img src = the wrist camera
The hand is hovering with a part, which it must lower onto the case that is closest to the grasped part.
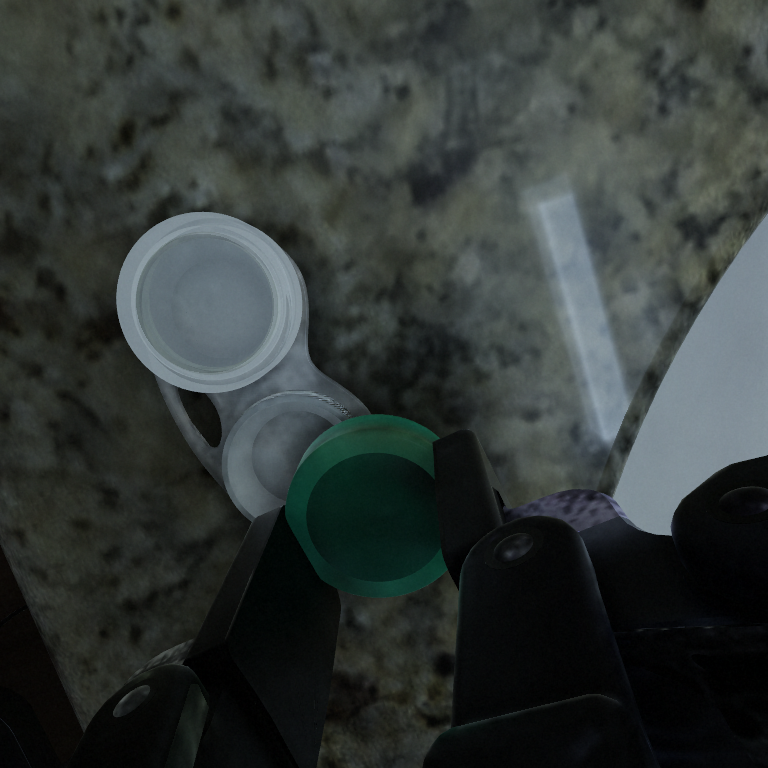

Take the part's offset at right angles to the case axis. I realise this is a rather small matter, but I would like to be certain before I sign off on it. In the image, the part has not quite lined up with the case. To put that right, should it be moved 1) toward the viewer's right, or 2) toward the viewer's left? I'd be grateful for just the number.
2
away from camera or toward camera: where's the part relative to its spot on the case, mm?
away from camera, 0.7 mm
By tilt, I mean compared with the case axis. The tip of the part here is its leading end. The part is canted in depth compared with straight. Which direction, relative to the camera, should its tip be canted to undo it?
Away from the camera
